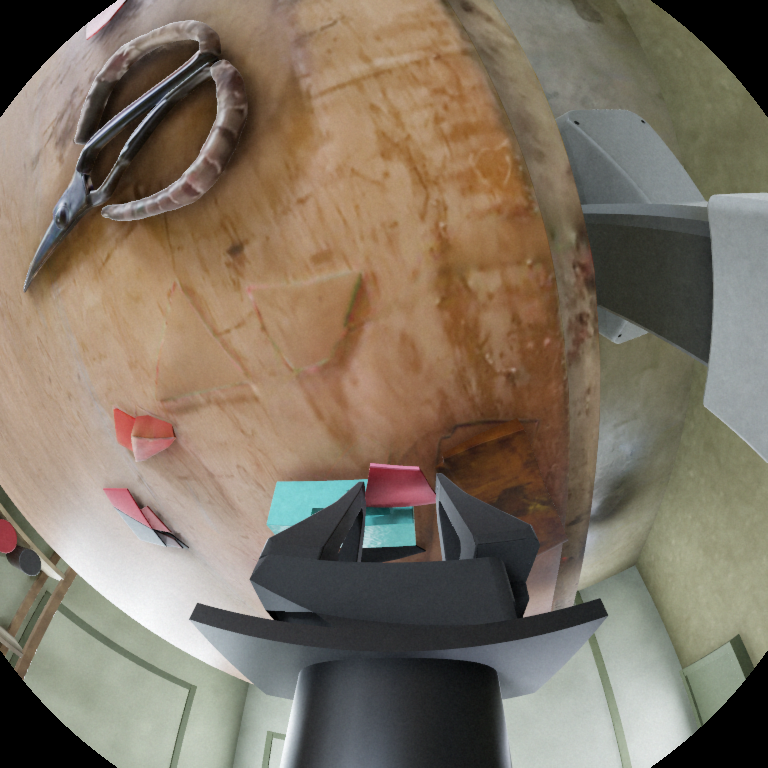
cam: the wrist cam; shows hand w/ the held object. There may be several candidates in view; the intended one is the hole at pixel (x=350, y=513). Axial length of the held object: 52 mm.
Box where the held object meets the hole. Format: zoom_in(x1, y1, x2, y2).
zoom_in(260, 280, 550, 570)
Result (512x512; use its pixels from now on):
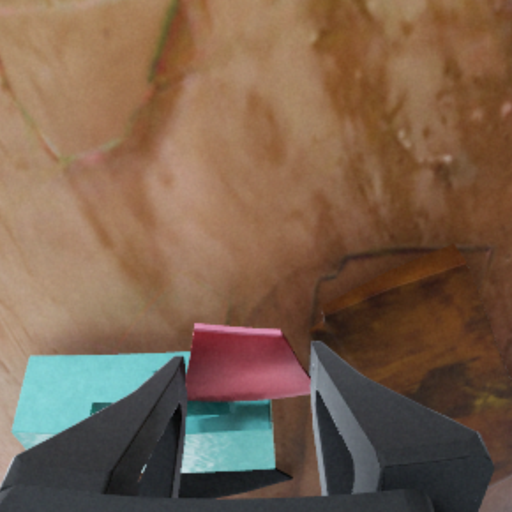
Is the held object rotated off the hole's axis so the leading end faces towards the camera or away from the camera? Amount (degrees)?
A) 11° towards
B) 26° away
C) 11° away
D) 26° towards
C
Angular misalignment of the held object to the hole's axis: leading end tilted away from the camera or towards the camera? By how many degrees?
11° away
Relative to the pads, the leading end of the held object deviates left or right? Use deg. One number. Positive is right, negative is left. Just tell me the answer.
4
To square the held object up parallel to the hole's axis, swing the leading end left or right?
Left
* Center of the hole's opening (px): [160, 412]
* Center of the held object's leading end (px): [250, 398]
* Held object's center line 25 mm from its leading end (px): [242, 369]
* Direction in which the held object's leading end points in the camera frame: [0.13, 0.64, 0.76]
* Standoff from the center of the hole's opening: 4.4 mm
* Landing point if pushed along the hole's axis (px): [251, 404]
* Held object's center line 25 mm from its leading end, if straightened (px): [243, 353]
